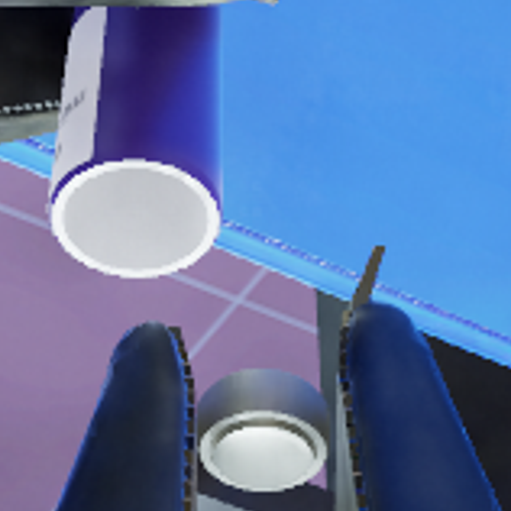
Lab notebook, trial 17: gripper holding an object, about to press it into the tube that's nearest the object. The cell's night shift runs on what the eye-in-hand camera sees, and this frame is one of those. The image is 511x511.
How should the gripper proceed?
Move the object 0.93 cm left and 0.28 cm to the near side. Then push it straight in.
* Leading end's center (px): [262, 408]
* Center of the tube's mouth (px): [135, 219]
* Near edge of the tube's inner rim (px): [135, 166]
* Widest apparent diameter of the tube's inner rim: 146 px
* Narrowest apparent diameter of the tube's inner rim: 101 px
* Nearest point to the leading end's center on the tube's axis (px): [123, 377]
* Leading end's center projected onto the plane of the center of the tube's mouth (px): [260, 249]
